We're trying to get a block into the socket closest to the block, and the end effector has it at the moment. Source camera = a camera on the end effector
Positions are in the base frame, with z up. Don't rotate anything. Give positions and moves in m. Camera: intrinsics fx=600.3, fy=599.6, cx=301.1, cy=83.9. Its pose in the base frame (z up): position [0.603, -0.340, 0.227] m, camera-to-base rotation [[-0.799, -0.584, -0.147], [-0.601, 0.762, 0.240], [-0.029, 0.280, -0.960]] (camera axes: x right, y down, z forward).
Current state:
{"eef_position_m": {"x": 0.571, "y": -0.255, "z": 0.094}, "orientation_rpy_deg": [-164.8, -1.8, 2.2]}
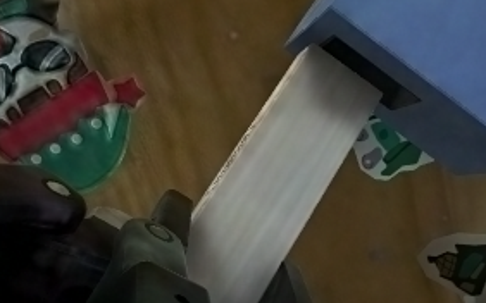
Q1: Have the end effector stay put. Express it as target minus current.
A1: {"x": 0.000, "y": 0.000, "z": 0.000}

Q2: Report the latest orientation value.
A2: [-164.8, -1.8, 2.2]
